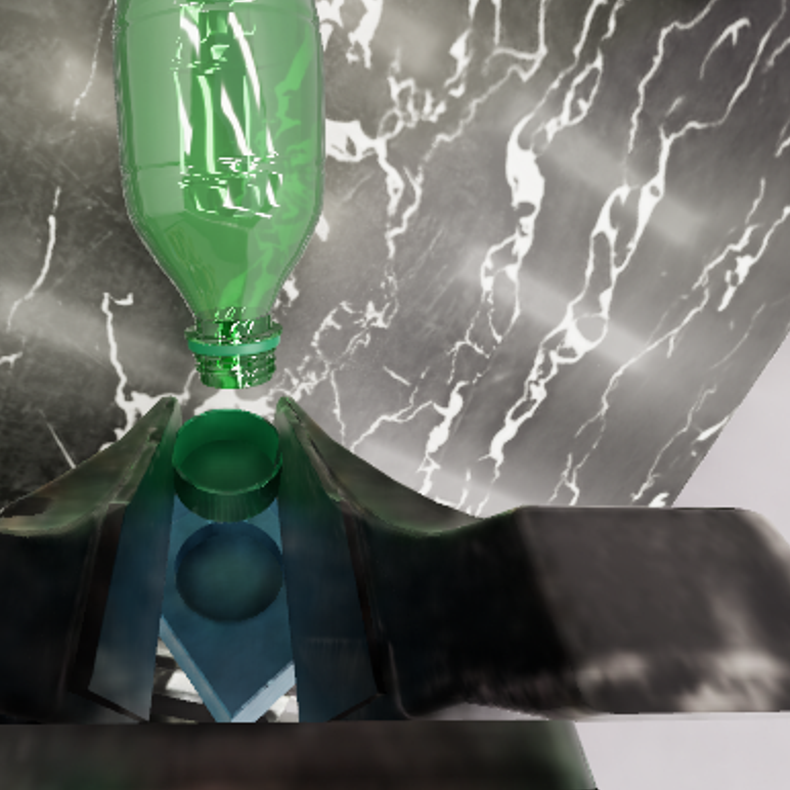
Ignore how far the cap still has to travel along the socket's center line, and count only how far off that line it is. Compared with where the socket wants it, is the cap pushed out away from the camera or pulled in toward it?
Pushed out

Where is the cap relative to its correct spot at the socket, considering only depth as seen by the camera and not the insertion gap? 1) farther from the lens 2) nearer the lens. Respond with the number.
1

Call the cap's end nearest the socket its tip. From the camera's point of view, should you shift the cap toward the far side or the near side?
The near side
